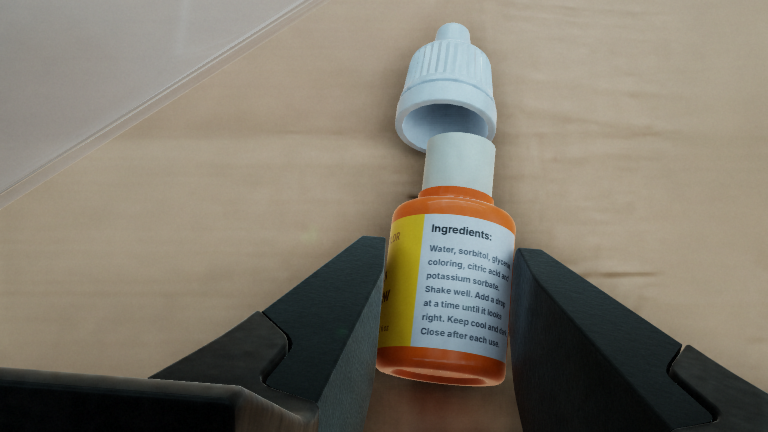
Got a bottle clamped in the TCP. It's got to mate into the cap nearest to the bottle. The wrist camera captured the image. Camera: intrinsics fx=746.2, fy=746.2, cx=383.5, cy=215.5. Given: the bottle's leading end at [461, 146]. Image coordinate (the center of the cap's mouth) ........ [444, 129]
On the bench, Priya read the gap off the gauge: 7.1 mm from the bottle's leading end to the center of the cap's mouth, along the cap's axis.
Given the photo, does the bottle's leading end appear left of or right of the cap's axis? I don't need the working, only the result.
Right
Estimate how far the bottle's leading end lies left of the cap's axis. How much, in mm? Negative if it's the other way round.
-3
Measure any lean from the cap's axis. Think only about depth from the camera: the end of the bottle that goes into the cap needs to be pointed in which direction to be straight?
Away from the camera
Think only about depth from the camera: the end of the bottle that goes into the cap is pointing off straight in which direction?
Toward the camera
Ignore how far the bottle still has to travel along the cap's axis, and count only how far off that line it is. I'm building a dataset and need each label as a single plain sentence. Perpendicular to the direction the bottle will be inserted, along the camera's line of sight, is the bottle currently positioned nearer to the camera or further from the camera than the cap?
It is positioned nearer to the camera.
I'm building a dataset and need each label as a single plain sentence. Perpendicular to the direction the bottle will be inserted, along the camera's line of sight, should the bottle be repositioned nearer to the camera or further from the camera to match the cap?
It should be repositioned further from the camera.
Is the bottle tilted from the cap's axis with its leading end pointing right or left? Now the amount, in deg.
Right, 1.2°
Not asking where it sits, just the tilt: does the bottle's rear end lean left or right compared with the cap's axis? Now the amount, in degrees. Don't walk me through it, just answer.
Left, 1.2°
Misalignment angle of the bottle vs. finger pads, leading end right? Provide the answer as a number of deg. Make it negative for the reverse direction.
2.6
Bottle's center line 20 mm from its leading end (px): [449, 269]
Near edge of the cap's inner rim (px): [446, 103]
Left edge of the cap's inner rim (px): [402, 126]
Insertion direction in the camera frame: [0.11, -0.88, 0.47]
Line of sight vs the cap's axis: 55.1°
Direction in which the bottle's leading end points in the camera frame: [0.12, -0.94, 0.31]
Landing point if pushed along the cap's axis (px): [463, 110]
